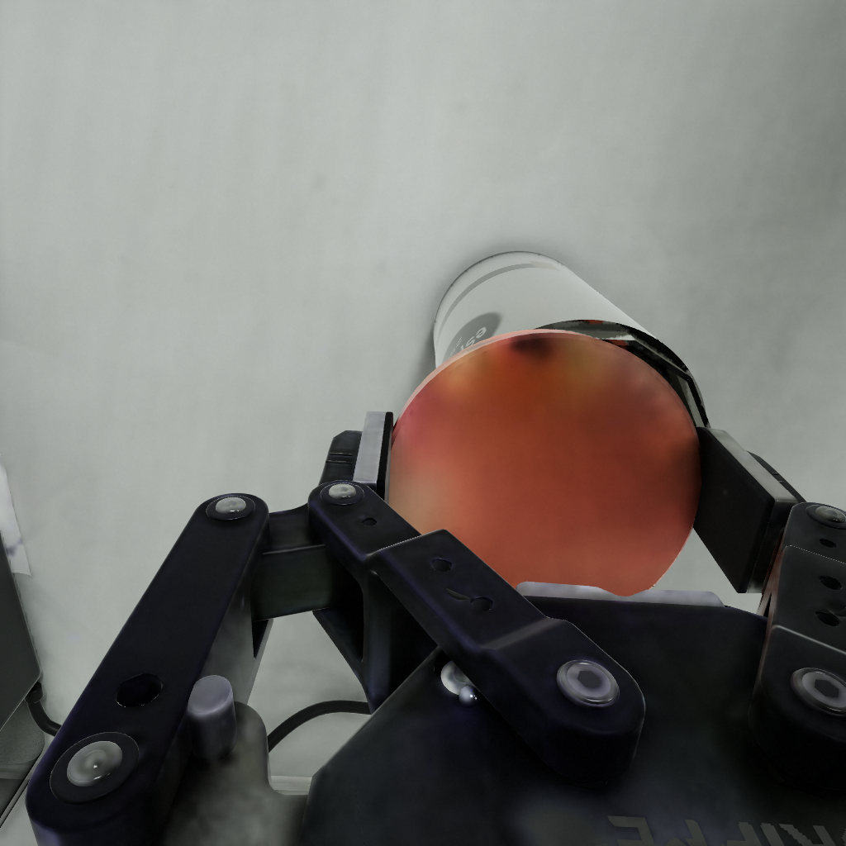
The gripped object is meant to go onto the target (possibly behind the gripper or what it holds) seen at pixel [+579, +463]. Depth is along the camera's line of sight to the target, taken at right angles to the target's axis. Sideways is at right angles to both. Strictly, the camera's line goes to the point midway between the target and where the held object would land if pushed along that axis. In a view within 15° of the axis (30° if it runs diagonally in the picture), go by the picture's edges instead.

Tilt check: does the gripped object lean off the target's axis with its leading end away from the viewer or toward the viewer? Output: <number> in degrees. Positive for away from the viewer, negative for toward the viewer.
5.7

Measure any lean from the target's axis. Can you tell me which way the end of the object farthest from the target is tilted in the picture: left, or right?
Right

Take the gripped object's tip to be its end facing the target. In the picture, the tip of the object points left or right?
left
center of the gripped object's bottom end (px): (534, 479)
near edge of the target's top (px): (533, 348)
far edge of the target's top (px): (620, 563)
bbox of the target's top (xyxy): [449, 337, 712, 571]
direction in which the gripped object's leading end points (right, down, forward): [-0.02, -0.28, 0.96]
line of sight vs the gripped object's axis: 23.9°
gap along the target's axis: 8.0 mm
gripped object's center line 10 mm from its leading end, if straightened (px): (540, 499)
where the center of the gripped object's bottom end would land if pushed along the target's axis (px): (529, 465)
